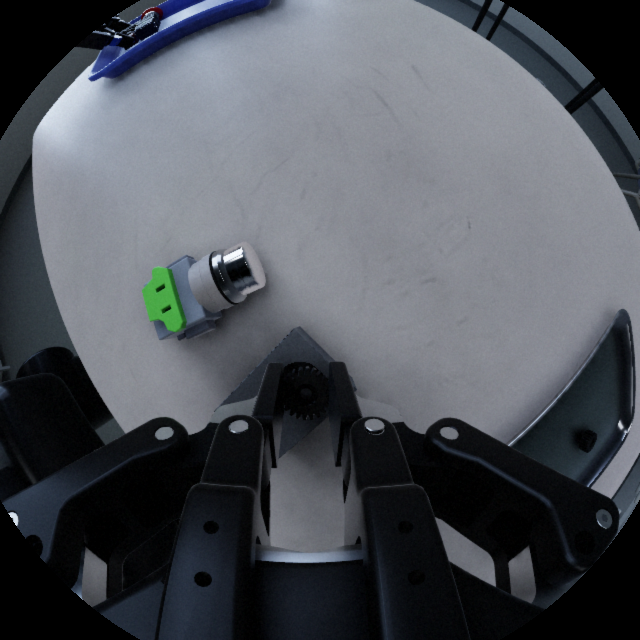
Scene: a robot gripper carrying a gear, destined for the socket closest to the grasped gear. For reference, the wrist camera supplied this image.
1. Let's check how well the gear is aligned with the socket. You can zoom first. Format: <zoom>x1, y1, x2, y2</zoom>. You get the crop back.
<zoom>240, 300, 370, 430</zoom>
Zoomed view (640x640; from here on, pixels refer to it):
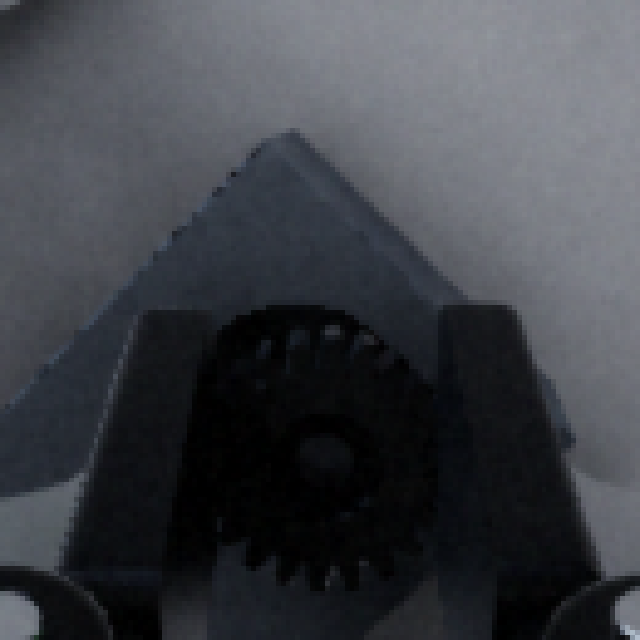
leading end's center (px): [325, 443]
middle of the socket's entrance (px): [298, 423]
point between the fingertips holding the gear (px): [325, 412]
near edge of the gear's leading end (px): [363, 331]
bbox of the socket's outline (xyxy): [178, 304, 421, 536]
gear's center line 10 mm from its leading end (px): [325, 463]
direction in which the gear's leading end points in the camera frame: [-0.05, 0.11, 0.99]
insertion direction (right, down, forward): [0.03, -0.02, 1.00]
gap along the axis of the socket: 5.3 mm
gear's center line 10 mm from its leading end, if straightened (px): [315, 477]
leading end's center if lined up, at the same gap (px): [292, 438]
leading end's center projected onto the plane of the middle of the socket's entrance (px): [330, 427]
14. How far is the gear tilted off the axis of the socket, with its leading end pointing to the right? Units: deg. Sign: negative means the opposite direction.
-2
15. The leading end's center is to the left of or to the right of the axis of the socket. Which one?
right
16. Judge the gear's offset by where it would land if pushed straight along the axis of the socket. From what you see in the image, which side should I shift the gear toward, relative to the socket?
The left
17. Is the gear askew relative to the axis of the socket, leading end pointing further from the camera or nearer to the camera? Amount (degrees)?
further, 8 degrees
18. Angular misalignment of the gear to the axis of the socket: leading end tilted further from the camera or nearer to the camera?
further
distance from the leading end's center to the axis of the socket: 3.0 mm
